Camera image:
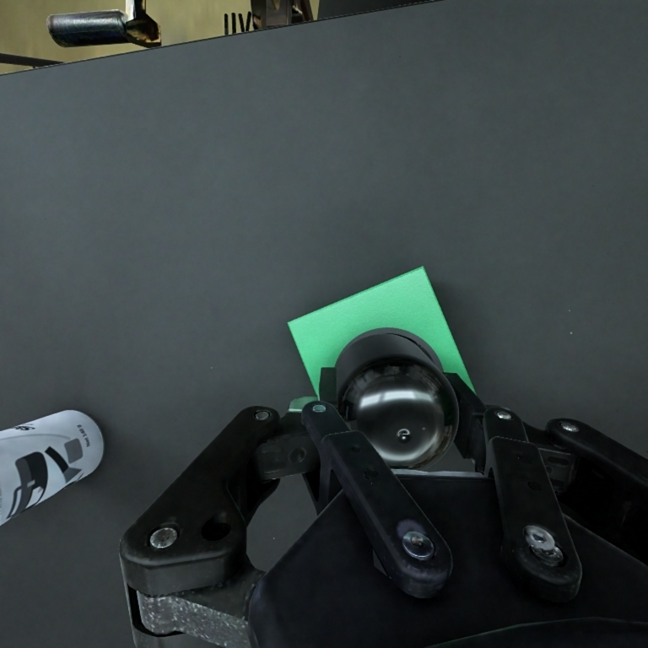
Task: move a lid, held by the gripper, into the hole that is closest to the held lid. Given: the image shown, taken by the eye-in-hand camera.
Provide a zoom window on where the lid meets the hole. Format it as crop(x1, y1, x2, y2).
crop(290, 300, 470, 480)
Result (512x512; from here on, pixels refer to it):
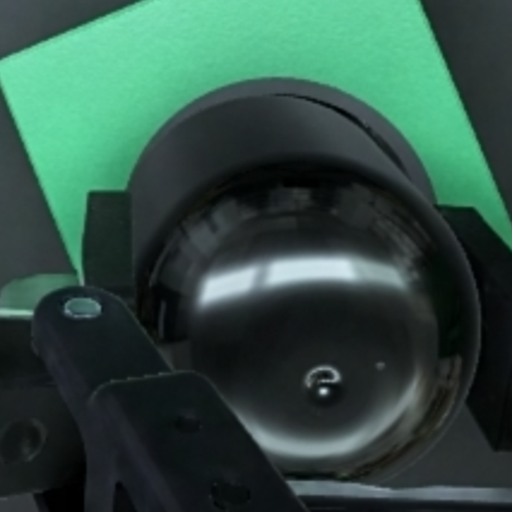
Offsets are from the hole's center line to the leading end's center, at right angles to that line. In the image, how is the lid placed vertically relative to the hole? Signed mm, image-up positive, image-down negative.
+1.3 mm
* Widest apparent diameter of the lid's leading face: 289 px
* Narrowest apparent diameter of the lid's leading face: 268 px
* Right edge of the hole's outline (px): (424, 239)
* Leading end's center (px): (261, 234)
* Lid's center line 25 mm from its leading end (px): (285, 293)
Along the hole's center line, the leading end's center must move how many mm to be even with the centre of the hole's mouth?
Hard to tell from nearly end-on: probably 0 to 10 mm. A look from the side would help.
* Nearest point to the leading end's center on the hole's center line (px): (278, 241)
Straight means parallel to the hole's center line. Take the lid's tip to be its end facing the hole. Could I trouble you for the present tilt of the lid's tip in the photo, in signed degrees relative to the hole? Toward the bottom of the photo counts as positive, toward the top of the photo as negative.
-10°
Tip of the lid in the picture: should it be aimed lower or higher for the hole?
lower
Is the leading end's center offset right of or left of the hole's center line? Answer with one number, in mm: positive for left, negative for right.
3.1
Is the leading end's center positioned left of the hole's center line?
Yes
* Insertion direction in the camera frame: [0.14, -0.04, 0.99]
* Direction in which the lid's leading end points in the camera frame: [0.01, -0.21, 0.98]
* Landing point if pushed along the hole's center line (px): (260, 227)
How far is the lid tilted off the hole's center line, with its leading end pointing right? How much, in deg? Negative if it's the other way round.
-8
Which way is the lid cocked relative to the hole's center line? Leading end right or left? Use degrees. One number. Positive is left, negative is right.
8
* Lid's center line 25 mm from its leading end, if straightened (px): (264, 267)
